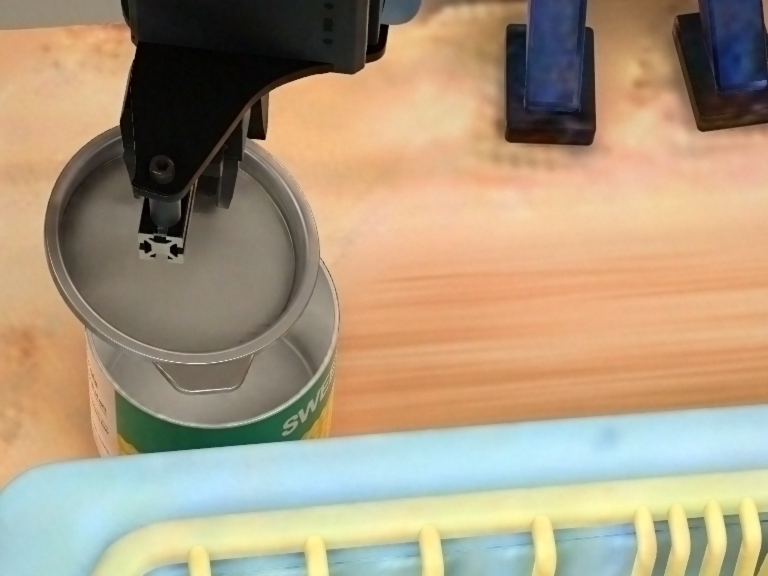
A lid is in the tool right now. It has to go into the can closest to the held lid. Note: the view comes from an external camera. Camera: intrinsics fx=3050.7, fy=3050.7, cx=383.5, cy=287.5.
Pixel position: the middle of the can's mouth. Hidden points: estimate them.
[212, 313]
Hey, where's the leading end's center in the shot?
[176, 255]
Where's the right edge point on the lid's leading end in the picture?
[295, 266]
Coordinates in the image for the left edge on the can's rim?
[89, 313]
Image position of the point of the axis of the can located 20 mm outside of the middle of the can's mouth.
[212, 272]
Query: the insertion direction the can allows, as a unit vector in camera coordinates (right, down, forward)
[-0.05, 0.48, 0.88]
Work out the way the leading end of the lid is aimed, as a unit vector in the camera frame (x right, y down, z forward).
[-0.25, 0.45, 0.86]
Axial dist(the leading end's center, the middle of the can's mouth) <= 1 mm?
No
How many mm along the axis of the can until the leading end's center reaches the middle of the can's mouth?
38.7 mm
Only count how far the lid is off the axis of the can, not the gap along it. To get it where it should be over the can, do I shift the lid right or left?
right
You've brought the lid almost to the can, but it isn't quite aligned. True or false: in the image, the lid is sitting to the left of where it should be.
True
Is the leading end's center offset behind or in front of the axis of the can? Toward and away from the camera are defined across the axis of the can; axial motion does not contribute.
In front
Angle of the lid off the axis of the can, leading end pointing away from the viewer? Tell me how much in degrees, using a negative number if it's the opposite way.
+1
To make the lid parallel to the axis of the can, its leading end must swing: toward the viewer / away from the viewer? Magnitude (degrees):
1° toward
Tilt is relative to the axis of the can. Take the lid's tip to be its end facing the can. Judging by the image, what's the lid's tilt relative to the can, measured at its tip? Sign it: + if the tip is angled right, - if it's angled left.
-11°
